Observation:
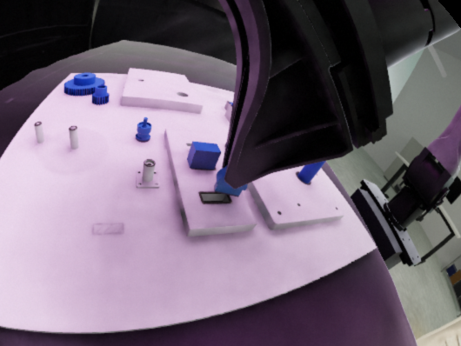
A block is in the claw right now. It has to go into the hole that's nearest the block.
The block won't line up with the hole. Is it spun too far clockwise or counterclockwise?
It's spun 15.4° too far clockwise.
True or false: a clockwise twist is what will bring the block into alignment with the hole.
False
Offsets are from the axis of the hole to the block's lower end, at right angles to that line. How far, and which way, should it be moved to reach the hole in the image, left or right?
5 mm left
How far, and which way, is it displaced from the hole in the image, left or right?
5 mm right
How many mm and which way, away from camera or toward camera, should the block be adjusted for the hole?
8 mm toward the camera.
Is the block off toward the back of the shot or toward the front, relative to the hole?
Toward the back
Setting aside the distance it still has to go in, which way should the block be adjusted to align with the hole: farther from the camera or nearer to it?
Nearer
